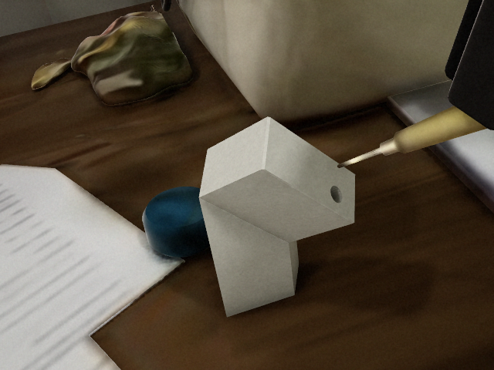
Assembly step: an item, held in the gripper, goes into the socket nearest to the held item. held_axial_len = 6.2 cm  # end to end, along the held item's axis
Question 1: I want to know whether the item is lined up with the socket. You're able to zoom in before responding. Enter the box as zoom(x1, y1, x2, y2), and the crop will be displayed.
zoom(280, 70, 420, 210)
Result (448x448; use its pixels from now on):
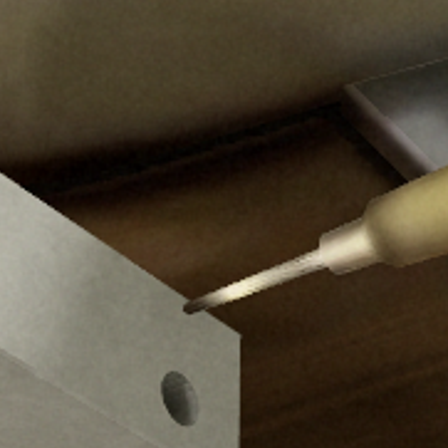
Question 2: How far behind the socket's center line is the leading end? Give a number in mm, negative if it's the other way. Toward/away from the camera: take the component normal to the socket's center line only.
4.4
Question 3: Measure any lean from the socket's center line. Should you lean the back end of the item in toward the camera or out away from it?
toward
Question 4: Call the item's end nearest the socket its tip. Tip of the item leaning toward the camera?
Yes
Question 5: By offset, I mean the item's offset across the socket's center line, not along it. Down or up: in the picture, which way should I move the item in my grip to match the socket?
down
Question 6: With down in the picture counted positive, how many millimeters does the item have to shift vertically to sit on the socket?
7.8 mm
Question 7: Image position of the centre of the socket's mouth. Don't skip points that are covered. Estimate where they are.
[180, 399]
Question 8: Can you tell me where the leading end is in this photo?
[182, 311]
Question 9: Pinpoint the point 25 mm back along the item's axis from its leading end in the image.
[415, 222]
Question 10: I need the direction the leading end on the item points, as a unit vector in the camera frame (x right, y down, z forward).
[-0.70, 0.29, 0.65]
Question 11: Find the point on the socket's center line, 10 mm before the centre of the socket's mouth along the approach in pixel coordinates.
[267, 368]
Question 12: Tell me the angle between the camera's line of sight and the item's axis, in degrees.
59°
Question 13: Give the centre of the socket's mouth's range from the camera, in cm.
16.4 cm
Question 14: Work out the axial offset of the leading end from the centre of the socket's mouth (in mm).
0.9 mm
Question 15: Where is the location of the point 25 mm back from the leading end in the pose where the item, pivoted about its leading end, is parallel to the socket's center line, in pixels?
[409, 220]
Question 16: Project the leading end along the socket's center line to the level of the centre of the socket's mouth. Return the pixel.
[174, 314]
